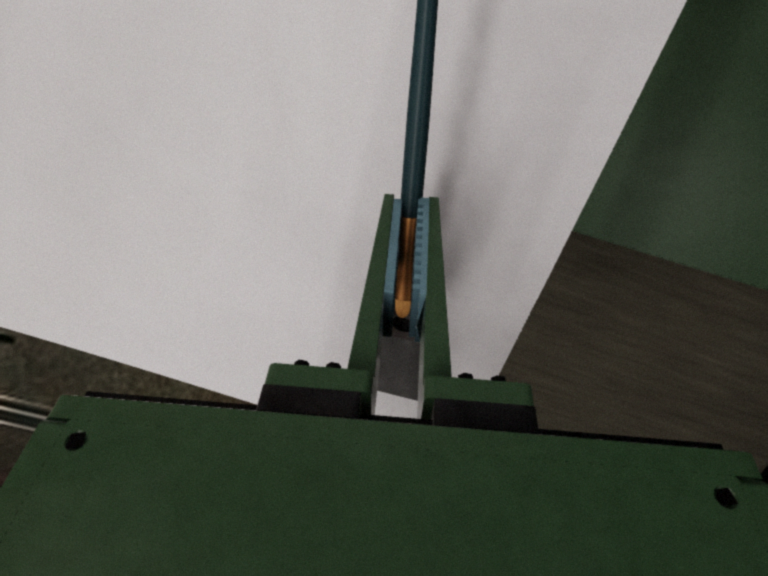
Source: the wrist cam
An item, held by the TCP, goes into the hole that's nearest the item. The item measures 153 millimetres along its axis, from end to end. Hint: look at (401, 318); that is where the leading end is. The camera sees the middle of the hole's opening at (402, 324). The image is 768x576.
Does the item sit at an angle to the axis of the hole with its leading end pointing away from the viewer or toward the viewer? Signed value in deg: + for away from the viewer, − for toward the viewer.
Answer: -7
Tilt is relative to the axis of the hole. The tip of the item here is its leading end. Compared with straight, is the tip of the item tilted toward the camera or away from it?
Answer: The tip is tilted 7° toward the camera.
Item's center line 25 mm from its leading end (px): (406, 261)
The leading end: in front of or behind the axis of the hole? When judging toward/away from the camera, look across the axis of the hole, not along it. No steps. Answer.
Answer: Behind
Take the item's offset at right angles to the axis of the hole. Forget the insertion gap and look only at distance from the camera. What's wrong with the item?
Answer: Too far from the camera.
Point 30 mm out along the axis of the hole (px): (425, 263)
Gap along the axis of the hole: 1 mm
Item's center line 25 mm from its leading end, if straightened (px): (420, 268)
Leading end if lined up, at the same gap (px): (403, 322)
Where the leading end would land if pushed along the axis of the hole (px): (401, 320)
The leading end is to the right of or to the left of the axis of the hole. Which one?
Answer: Left
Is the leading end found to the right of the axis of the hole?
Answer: No
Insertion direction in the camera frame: [-0.26, 0.79, 0.56]
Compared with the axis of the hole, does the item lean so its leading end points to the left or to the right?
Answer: Right
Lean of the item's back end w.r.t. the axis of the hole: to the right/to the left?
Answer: Left
